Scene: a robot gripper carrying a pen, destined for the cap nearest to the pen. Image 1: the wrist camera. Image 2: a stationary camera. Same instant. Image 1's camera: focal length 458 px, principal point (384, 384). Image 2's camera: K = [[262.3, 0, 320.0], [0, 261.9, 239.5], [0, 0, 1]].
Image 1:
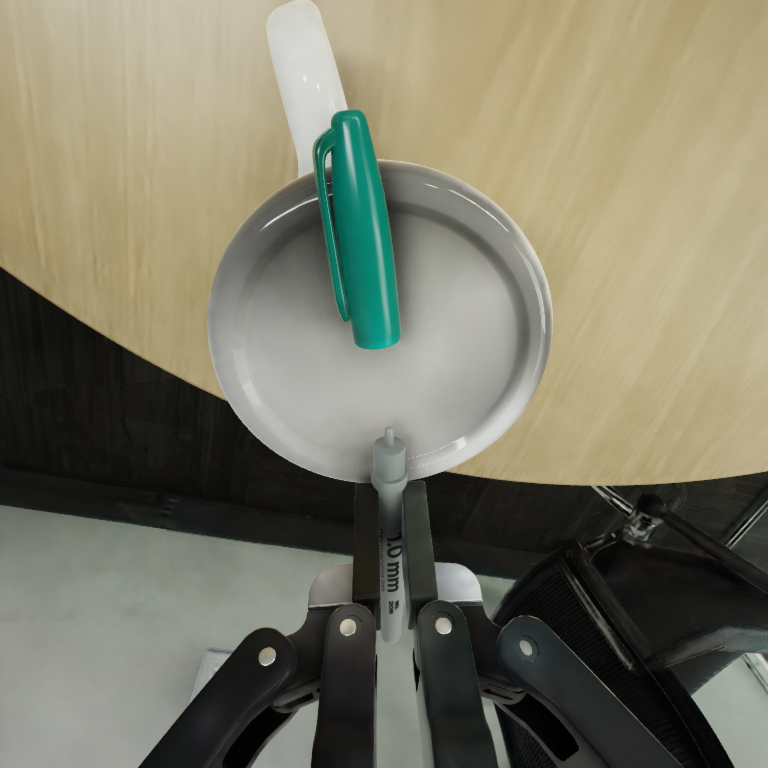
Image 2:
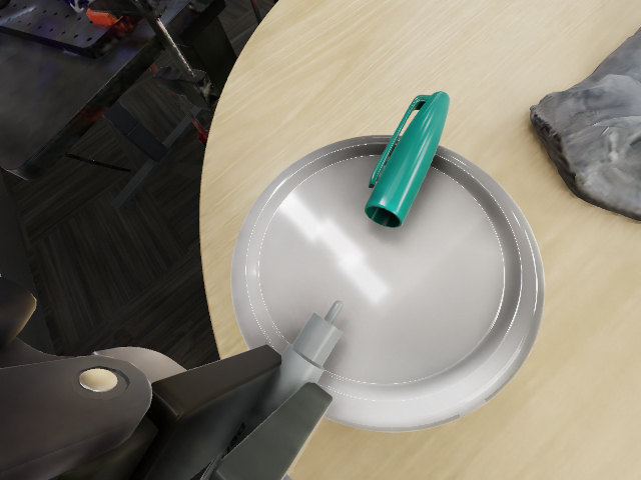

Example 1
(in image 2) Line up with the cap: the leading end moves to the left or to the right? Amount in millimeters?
0.2 mm right
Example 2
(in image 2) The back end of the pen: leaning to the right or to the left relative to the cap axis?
left
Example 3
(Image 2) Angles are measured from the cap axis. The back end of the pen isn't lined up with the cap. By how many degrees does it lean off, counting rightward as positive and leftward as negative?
-6°
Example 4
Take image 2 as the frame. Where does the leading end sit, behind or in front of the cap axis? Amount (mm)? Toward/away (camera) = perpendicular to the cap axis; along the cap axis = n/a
0.0 mm
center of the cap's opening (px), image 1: (377, 339)
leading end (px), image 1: (389, 427)
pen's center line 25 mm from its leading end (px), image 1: (389, 491)
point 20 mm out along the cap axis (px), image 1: (386, 403)
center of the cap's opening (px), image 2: (382, 216)
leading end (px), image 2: (341, 301)
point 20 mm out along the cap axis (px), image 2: (354, 275)
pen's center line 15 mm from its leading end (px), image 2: (310, 349)
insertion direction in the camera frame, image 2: [0.46, -0.85, 0.26]
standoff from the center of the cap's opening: 28.2 mm
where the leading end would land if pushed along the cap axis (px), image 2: (382, 216)
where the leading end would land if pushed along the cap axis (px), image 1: (377, 339)
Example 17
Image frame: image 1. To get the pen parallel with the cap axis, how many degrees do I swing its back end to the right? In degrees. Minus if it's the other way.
6
